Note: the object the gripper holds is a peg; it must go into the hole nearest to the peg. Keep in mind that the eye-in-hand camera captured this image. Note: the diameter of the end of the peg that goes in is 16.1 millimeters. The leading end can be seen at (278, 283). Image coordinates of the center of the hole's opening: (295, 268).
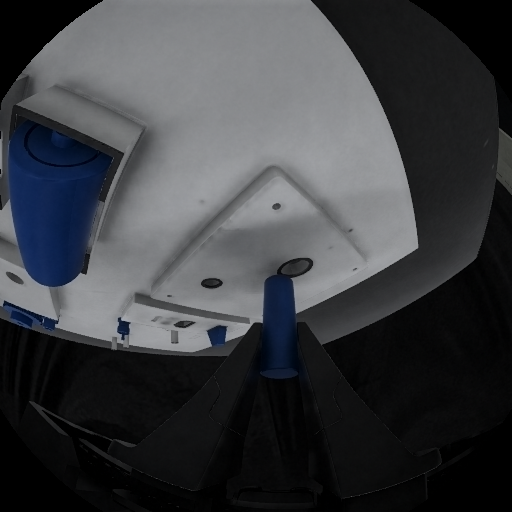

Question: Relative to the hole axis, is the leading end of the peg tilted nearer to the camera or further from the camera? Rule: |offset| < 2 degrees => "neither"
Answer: further
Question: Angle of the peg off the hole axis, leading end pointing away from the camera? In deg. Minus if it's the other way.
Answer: 16.8
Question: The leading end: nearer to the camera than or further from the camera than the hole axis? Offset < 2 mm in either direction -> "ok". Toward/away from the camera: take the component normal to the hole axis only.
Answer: nearer
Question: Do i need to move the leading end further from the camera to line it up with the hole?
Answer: yes
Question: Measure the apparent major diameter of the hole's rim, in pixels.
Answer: 29 px
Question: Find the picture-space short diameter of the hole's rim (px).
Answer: 14 px
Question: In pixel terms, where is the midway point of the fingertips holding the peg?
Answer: (282, 326)
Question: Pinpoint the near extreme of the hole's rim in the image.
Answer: (294, 261)
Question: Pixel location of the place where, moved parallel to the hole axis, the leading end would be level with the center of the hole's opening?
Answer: (275, 270)
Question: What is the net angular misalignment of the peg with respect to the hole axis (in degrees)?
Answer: 18.6 degrees
